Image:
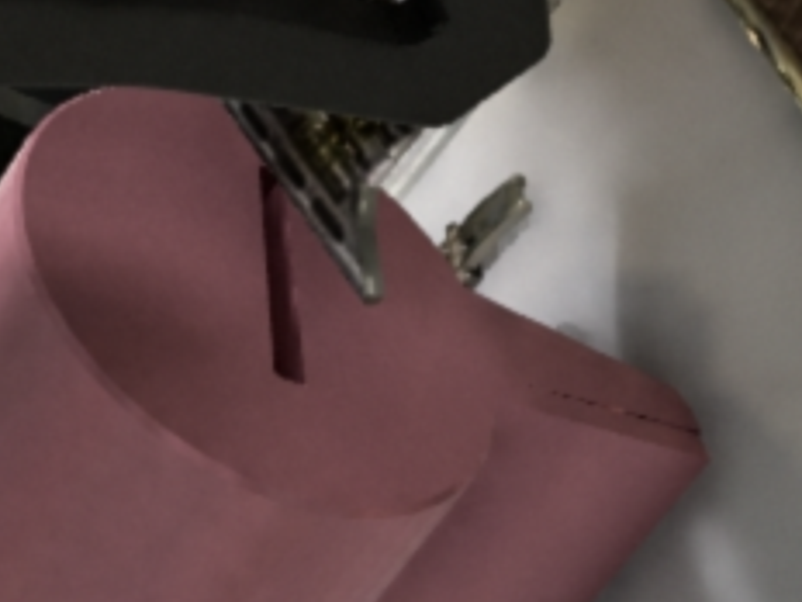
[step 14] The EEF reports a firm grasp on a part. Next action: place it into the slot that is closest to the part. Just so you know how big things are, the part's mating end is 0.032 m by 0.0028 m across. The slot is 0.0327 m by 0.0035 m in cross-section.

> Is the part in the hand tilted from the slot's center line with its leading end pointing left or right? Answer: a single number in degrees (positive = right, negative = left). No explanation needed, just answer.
-5
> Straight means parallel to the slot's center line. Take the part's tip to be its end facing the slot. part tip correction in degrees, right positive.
5
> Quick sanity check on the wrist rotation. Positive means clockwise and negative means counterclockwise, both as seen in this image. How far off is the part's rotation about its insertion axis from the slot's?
-32°
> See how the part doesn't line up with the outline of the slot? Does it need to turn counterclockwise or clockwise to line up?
clockwise
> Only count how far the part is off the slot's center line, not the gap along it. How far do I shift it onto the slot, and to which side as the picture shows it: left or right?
3.8 mm to the right
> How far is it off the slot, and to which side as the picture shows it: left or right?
3.8 mm to the left
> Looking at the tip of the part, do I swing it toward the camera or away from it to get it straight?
Away
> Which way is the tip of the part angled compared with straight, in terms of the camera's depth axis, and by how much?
Toward the camera, 7°
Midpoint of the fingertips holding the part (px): (451, 29)
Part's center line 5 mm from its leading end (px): (315, 154)
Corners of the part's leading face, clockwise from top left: (208, 88), (224, 92), (377, 305), (361, 305)
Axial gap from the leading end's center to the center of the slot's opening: 6.9 mm
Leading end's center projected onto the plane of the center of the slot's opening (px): (252, 237)
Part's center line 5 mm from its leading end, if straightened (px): (311, 153)
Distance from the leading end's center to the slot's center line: 3.9 mm
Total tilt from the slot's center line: 9°
